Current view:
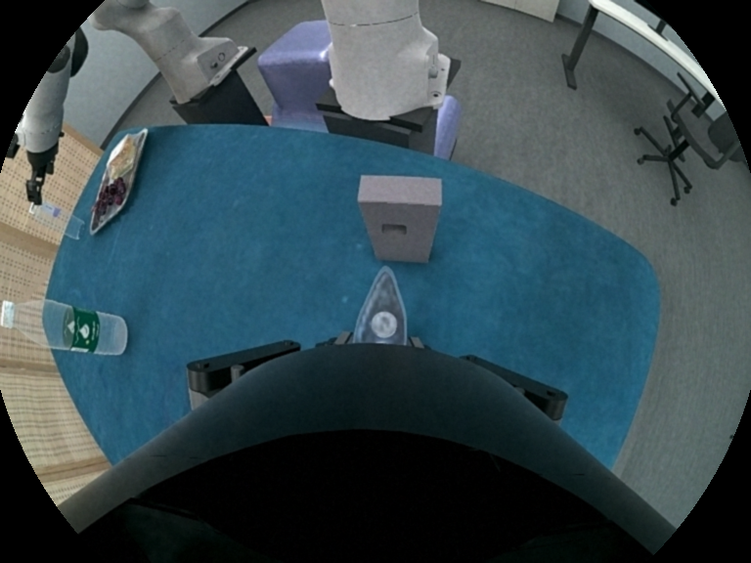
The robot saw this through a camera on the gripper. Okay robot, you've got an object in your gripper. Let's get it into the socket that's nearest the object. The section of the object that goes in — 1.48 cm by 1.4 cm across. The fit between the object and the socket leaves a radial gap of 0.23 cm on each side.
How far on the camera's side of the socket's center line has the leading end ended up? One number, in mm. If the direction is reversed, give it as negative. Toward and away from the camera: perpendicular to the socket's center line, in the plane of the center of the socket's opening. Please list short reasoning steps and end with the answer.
Leading end at [385, 269], socket at [393, 229]
Gap along the axis ≈ 31.6 mm
Pushed straight in, it lands at [389, 230]
Its miss has a component of 0.8 px away from the camera
Scale that way ≈ 0.53 px/mm
Offset = 0.8 / 0.53 = 1.5 mm
=> -1.5
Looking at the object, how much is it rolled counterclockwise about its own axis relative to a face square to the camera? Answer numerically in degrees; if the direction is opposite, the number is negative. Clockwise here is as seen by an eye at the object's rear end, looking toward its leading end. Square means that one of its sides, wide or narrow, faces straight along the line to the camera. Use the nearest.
-1
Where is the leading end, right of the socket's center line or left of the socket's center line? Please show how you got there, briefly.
Leading end at [385, 269], socket at [393, 229]
Gap along the axis ≈ 31.6 mm
Pushed straight in, it lands at [389, 230]
Its miss has a component of 4.3 px left
Scale that way ≈ 1.3 px/mm
Offset = 4.3 / 1.3 = 3.3 mm
=> left
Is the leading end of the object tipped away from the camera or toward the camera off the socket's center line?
away
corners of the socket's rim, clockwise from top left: [380, 223], [406, 225], [406, 235], [382, 233]
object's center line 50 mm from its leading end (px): [380, 334]
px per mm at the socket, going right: 1.3
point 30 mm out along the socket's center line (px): [390, 266]
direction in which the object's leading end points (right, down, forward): [0.09, -0.88, 0.47]
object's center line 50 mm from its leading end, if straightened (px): [379, 337]
